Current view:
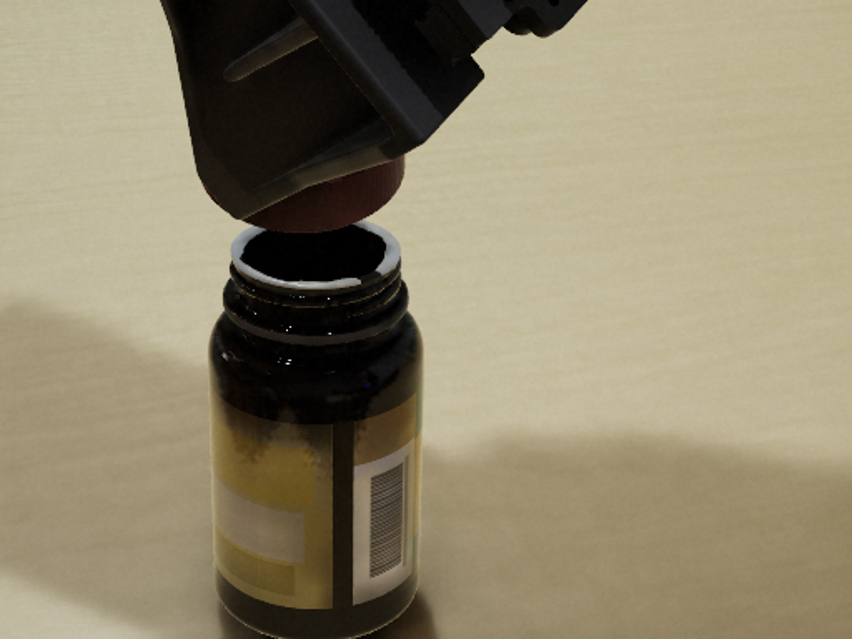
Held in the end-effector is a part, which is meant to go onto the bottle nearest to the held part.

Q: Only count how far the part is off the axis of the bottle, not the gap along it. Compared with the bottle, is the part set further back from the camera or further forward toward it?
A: Further forward
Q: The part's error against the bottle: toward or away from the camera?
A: Toward
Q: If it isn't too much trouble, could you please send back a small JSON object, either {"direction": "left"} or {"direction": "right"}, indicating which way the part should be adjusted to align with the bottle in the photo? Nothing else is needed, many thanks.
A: {"direction": "right"}
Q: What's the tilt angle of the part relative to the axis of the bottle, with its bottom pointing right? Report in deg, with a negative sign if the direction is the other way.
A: 0
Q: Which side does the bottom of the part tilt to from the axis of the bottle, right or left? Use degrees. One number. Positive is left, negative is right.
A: 0
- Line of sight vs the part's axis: 50°
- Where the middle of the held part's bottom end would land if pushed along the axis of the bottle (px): [303, 288]
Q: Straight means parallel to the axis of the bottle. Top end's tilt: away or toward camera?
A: toward
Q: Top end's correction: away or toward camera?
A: away
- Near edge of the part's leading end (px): [302, 233]
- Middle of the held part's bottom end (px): [302, 164]
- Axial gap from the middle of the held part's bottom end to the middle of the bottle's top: 27.3 mm
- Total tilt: 17°
